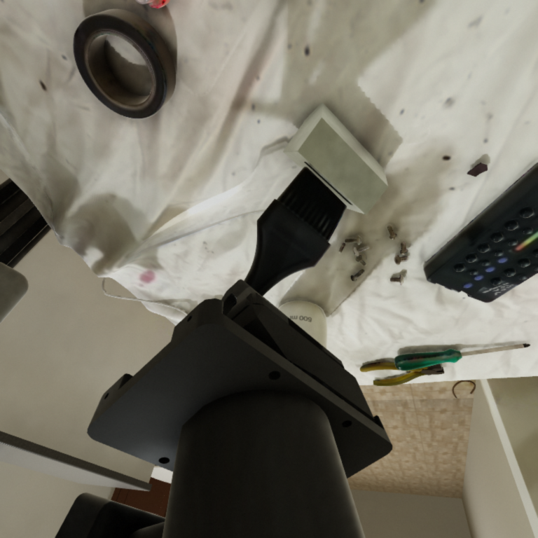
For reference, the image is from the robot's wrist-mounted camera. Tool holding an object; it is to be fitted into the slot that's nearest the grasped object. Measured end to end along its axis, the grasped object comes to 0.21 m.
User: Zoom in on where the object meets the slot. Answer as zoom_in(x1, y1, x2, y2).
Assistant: zoom_in(220, 110, 440, 330)
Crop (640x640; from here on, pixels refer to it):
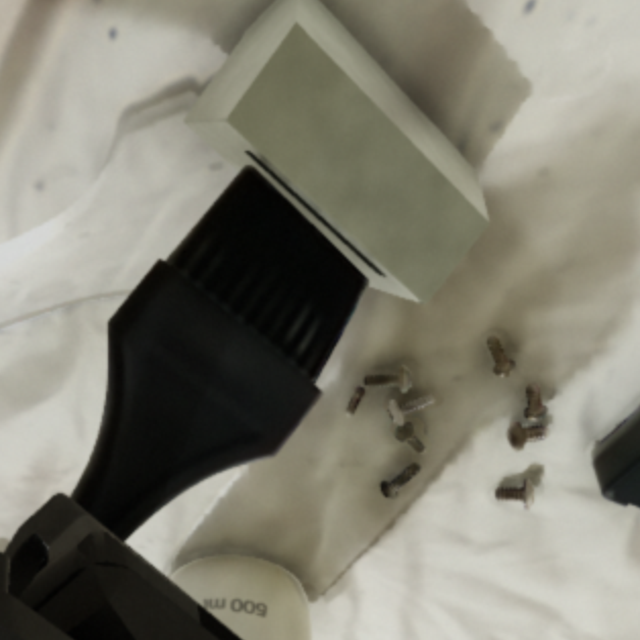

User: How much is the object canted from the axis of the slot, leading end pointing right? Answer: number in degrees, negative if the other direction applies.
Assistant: 0

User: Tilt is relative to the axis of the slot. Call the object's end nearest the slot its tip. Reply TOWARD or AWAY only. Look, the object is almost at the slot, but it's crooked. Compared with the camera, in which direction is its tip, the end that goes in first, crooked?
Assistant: AWAY
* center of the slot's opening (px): (318, 216)
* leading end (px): (312, 224)
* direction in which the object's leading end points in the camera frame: [0.59, -0.81, 0.00]
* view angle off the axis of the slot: 78°
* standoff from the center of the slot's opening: 2.0 mm
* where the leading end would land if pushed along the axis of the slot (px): (318, 217)
